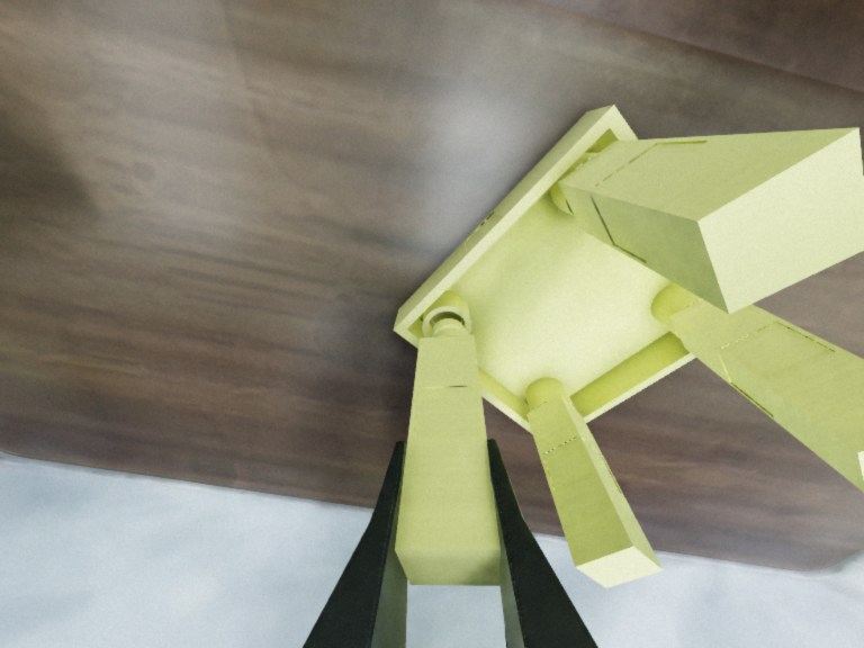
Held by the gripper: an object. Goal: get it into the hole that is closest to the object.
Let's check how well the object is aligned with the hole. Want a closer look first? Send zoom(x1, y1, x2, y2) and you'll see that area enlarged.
zoom(340, 260, 540, 460)
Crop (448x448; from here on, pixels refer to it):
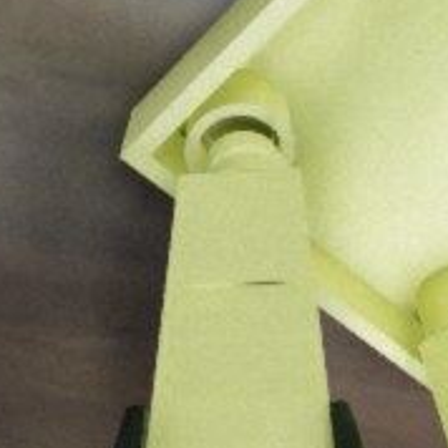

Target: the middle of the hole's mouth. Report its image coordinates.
x=239, y=153

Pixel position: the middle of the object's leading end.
x=243, y=159

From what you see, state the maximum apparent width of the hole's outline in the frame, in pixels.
85 px

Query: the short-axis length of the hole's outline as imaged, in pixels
73 px

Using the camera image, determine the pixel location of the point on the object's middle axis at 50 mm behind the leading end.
x=244, y=290

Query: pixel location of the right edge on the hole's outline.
x=282, y=151

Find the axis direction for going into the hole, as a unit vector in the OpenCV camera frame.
[0.03, -0.49, 0.87]

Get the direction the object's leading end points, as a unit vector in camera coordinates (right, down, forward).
[0.04, -0.57, 0.82]

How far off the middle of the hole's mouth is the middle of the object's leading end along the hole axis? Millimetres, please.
4 mm

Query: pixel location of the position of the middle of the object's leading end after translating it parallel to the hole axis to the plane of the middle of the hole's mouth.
x=242, y=152

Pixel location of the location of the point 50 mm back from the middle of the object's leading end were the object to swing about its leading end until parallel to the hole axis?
x=246, y=274

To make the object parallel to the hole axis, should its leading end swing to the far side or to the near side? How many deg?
far side, 5 degrees

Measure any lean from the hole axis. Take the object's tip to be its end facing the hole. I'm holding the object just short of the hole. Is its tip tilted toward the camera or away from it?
Toward the camera.

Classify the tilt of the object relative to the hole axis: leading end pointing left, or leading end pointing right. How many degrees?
right, 1 degree
